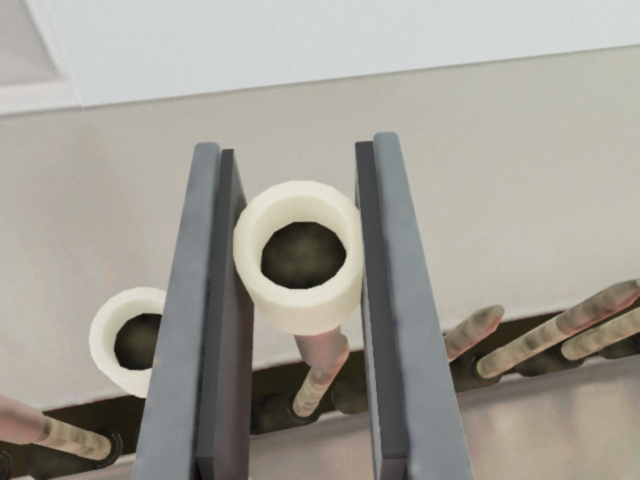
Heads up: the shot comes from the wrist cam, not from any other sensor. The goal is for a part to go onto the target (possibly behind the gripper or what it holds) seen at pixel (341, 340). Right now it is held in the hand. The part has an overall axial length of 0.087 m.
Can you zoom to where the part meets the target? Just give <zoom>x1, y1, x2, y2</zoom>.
<zoom>260, 300, 370, 410</zoom>
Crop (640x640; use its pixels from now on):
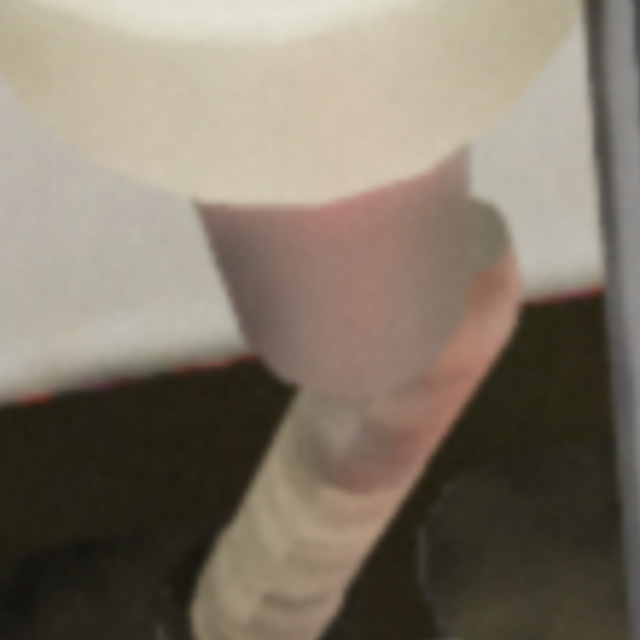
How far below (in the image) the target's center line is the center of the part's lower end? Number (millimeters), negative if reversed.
3.4
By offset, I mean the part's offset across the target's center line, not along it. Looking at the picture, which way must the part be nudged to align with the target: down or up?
Up
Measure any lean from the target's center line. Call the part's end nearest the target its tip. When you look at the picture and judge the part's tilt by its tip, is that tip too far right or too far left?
The tip is too far right.
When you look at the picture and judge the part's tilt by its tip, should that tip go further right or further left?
The tip should go further left.
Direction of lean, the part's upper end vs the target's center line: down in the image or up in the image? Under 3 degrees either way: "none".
none
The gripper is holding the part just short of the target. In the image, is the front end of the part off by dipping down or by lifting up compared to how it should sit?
up
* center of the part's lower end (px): [349, 275]
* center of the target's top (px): [472, 234]
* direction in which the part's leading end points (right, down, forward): [0.04, 0.36, 0.93]
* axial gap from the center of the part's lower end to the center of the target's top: 4.9 mm
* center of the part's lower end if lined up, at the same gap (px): [485, 211]
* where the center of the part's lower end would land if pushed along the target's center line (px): [339, 297]
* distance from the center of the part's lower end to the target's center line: 7.6 mm
